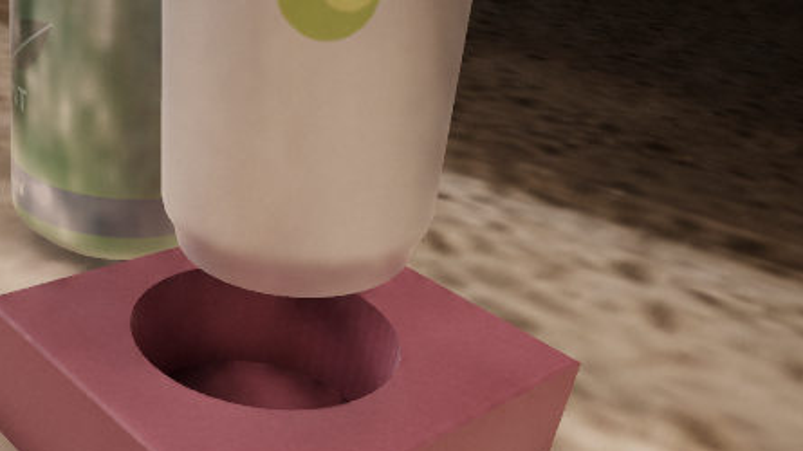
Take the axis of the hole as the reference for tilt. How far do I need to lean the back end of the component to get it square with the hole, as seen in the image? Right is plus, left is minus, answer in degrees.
3°
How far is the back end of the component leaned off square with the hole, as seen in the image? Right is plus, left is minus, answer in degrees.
-3°
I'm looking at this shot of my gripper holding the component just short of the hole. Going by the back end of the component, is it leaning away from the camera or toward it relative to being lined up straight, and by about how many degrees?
Toward the camera, 3°
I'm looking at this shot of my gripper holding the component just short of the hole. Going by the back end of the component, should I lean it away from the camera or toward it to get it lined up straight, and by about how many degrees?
Away from the camera, 3°
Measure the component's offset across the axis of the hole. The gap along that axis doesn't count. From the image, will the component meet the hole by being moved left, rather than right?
Yes
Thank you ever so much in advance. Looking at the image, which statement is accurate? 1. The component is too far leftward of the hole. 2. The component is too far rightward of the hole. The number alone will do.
2
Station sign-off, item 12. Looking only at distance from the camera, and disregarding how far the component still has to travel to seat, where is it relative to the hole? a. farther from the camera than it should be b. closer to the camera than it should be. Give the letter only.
a
